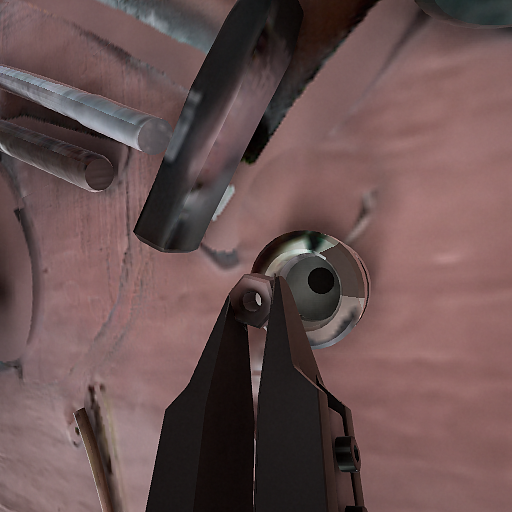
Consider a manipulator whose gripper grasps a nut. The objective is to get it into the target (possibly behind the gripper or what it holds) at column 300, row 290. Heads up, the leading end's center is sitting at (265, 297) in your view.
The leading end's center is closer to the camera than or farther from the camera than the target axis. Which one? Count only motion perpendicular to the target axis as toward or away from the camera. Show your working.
Leading end at (265, 297), target at (300, 290)
Gap along the axis ≈ 5.4 mm
Pushed straight in, it lands at (272, 295)
Its miss has a component of 28.7 px farther from the camera
Scale that way ≈ 2.9 px/mm
Offset = 28.7 / 2.9 = 9.9 mm
Final answer: Farther
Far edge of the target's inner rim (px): (265, 300)
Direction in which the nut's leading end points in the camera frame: [0.44, 0.02, 0.90]
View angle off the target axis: 19°
